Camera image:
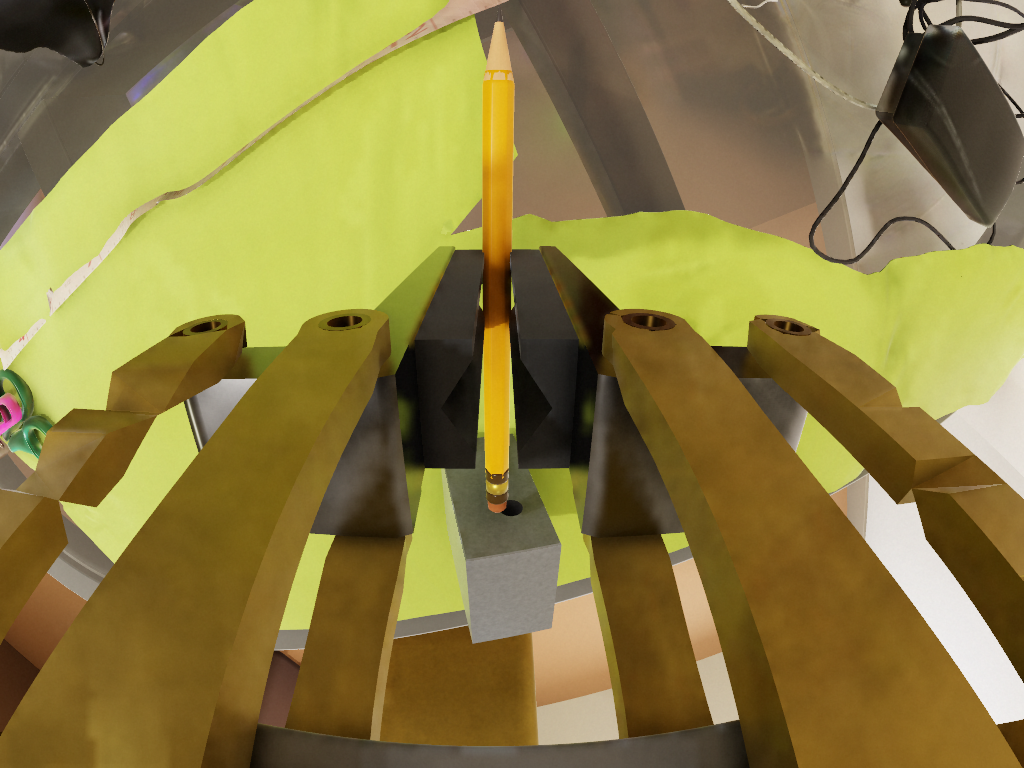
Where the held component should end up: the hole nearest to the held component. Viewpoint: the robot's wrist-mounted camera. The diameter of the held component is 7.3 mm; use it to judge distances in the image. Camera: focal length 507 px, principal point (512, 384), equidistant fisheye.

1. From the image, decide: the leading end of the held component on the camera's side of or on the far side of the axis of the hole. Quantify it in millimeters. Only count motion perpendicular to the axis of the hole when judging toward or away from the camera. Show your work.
Leading end at (497, 508), hole at (510, 507)
Gap along the axis ≈ 5.7 mm
Pushed straight in, it lands at (497, 520)
Its miss has a component of 13.0 px towards the camera
Scale that way ≈ 2.0 px/mm
Offset = 13.0 / 2.0 = 6.5 mm
Final answer: 6.5 mm to the camera's side
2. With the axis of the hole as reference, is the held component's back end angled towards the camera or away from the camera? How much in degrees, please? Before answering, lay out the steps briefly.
If it were straight, the held component would be seen about 47° from end-on
It's seen about 46° from end-on
Its back end leans 47 - 46 = 1° towards the camera, so its leading end points away from the camera
Final answer: 1 deg towards
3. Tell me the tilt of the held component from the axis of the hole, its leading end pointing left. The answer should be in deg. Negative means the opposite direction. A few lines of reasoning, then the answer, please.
Leading end at (497, 508)
50 mm back along its center line: (496, 377)
If it were straight, that would be at (496, 376)
The difference has a component of 0.7 px right
At about 3.62 px/mm, that's 0.7 / 3.62 = 0.2 mm
Its back end leans asin(0.2 / 50) = 0° that way
Final answer: 0
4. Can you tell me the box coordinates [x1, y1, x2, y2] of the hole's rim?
[499, 500, 522, 516]
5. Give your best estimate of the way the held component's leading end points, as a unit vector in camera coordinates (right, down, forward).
[-0.01, 0.87, 0.50]
